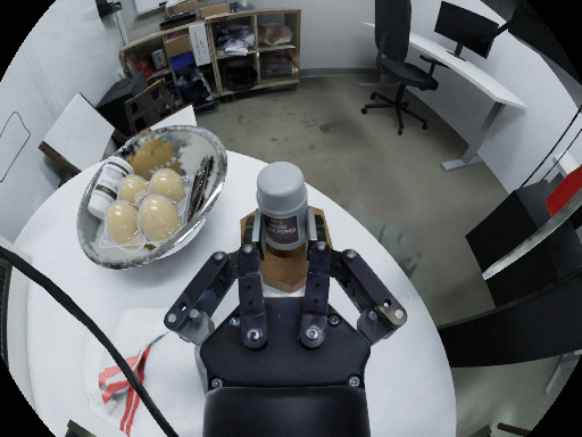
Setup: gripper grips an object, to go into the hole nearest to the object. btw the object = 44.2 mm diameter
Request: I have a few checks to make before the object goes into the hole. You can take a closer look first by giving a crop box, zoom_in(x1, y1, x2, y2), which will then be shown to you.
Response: zoom_in(230, 160, 350, 280)
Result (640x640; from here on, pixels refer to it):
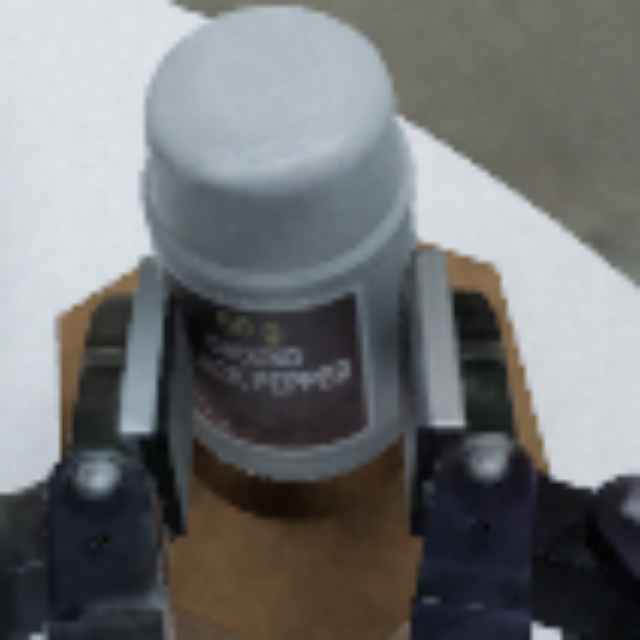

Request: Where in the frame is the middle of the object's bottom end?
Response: (300, 363)

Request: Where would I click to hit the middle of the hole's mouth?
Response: (296, 404)

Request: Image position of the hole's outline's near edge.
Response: (296, 521)

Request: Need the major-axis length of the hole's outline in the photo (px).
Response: 248 px

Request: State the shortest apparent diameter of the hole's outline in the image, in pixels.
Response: 222 px

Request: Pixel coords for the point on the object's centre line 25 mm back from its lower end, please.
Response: (290, 282)

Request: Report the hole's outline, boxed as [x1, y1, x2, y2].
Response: [172, 299, 420, 521]

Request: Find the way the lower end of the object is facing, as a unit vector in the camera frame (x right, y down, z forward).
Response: [0.04, 0.54, 0.84]

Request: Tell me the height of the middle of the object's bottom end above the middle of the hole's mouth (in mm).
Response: 14.7 mm

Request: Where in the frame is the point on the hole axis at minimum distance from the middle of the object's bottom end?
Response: (296, 365)

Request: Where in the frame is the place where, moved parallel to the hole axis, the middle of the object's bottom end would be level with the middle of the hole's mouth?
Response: (300, 403)
